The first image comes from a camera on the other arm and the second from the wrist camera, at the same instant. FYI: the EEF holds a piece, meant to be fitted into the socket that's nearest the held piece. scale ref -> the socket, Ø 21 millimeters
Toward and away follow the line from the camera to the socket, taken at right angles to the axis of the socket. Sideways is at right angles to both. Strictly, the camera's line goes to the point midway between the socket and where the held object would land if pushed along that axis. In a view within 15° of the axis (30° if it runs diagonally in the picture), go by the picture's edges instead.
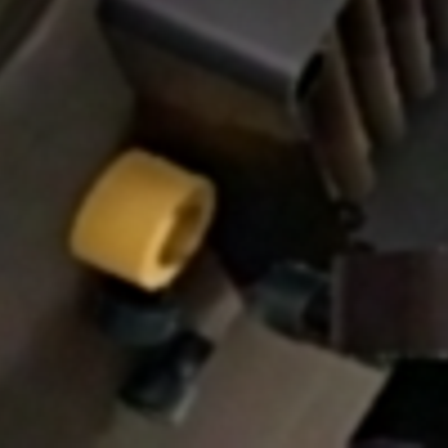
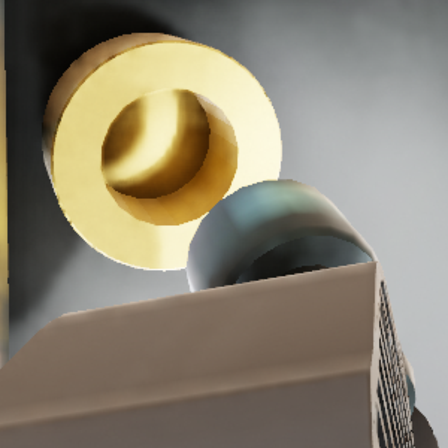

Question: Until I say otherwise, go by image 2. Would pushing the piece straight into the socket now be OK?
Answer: No. Swing the piece's tail end 12 degrees toward the top of the picture, pivoting on its leading end. Shift the piece 5.5 mm left and 6.4 mm toward the top of the picture. Then slide it straight in.
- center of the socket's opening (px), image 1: (180, 236)
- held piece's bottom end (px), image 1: (272, 293)
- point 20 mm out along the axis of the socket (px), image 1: (249, 266)
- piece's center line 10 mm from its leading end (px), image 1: (306, 307)
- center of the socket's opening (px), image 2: (171, 157)
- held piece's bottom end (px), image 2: (265, 251)
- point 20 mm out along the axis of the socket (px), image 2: (201, 185)
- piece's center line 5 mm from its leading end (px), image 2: (278, 271)
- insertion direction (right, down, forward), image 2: [-0.30, -0.13, 0.95]
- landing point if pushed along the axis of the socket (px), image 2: (206, 196)
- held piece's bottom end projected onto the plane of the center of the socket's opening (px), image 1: (164, 245)

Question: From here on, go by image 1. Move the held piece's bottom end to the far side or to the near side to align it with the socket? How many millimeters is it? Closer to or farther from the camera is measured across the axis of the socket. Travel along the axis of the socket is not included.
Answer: 7.2 mm to the far side

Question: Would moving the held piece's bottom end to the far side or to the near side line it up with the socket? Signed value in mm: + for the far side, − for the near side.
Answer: +7.2

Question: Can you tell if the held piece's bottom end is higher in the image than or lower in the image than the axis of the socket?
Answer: lower

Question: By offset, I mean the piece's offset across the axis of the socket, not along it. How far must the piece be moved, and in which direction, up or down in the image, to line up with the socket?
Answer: 4.4 mm up
